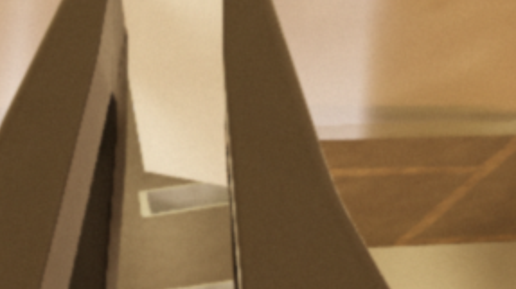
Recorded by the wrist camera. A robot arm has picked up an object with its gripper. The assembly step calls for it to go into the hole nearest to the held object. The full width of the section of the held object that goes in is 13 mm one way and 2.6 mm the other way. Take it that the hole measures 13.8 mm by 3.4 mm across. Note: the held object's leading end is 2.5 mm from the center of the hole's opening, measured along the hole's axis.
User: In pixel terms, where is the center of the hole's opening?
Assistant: (194, 196)
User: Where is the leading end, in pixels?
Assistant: (188, 171)
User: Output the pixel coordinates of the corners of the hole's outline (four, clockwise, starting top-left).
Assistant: (146, 192), (238, 178), (242, 200), (148, 214)
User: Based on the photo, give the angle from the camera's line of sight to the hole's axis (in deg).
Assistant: 21°
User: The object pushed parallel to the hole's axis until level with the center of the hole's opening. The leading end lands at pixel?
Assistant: (189, 178)
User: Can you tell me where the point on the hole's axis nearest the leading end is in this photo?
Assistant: (193, 189)
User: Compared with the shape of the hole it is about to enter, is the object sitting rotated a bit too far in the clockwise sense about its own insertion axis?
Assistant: Yes
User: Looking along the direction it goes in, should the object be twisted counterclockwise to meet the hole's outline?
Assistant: Yes.
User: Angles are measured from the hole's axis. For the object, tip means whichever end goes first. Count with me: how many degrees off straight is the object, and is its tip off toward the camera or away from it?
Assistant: 5 degrees, toward the camera.
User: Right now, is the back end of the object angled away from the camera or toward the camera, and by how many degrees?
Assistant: Away from the camera, 5 degrees
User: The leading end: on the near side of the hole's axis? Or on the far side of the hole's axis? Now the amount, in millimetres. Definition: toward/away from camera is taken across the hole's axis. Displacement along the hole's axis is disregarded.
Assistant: far side, 2.8 mm
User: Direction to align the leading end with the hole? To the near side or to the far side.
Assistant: near side
